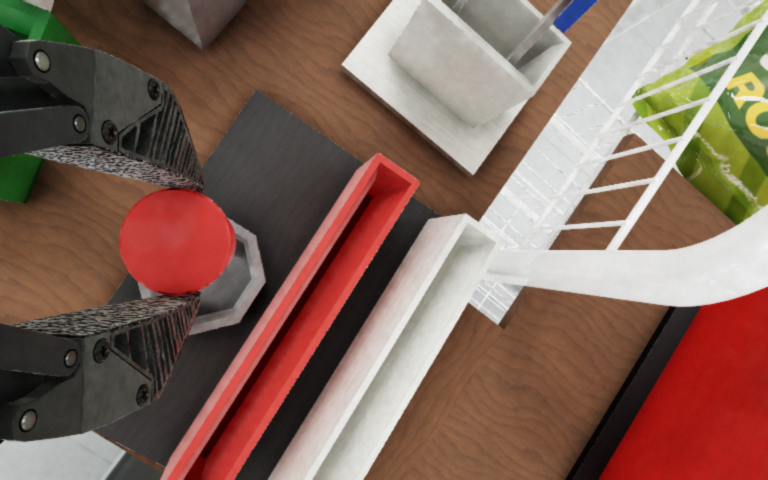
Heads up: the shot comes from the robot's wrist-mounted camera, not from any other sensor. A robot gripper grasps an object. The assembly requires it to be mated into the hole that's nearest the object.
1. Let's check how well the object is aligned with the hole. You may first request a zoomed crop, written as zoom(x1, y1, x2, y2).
zoom(90, 120, 370, 400)
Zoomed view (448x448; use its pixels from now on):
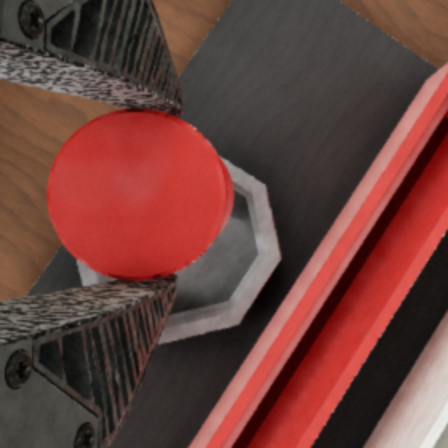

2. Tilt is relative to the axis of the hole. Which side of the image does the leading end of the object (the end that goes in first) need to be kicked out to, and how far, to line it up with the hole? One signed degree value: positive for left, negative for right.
7°

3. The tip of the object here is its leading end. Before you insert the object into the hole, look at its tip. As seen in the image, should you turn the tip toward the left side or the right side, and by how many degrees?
The left side, 7 degrees

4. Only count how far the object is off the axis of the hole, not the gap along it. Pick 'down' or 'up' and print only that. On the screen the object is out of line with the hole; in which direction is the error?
up

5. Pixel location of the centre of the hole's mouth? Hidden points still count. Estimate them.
(178, 242)

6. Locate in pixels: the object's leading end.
(173, 195)

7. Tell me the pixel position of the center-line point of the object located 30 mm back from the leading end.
(141, 194)

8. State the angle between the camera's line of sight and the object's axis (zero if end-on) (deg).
14°

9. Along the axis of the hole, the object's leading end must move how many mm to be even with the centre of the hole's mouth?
Unclear when looking along the axis: probably 0 to 17 mm. A look from the side would help.

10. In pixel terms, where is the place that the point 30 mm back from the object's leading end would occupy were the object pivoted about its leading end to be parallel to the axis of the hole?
(157, 195)

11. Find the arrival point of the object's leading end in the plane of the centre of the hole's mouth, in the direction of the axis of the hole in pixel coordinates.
(178, 195)
